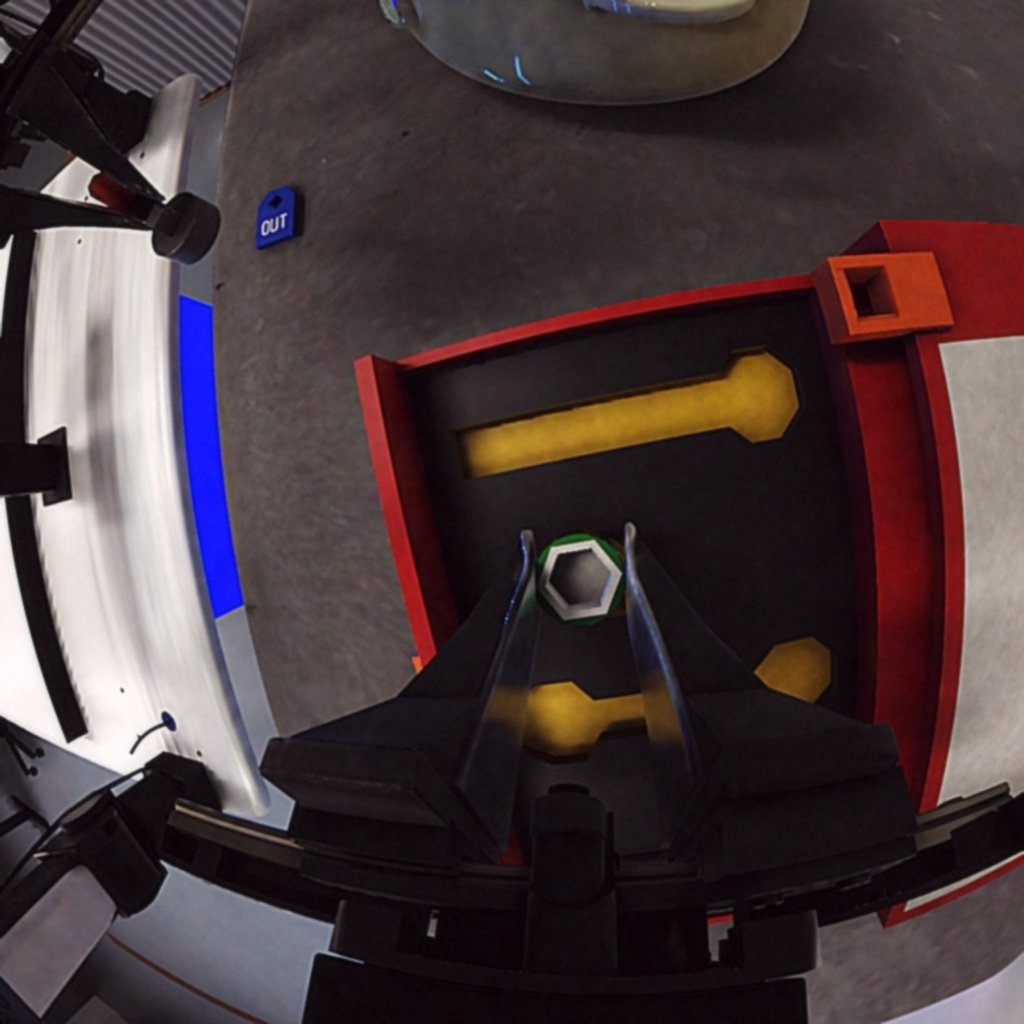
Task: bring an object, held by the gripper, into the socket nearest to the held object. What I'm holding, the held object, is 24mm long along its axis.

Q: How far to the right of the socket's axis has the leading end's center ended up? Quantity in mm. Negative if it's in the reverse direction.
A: -5.9
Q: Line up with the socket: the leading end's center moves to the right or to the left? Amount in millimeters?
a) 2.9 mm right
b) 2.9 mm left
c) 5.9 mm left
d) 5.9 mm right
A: d
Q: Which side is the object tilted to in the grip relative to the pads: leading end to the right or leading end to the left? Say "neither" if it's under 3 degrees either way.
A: neither
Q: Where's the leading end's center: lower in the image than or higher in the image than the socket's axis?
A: Higher
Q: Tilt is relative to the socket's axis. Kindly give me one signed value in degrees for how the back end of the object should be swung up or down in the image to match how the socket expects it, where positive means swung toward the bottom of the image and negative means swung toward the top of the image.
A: +6°
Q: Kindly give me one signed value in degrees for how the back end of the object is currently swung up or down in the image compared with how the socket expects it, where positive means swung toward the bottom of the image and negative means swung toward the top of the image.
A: -6°
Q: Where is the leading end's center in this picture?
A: [581, 568]
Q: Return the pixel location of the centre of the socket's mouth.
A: [602, 580]
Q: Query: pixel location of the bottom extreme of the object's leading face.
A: [580, 607]
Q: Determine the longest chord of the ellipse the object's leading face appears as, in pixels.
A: 79
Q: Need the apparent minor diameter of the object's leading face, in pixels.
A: 77
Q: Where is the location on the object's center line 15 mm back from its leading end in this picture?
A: [580, 575]
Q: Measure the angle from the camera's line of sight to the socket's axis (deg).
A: 14
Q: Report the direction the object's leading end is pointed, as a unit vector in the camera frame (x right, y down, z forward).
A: [0.16, -0.01, 0.99]
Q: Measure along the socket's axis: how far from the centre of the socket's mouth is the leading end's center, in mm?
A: Can't tell exactly from nearly end-on: about 0 to 17 mm. A side view would settle it.
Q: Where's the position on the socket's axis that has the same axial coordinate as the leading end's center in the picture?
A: [601, 590]
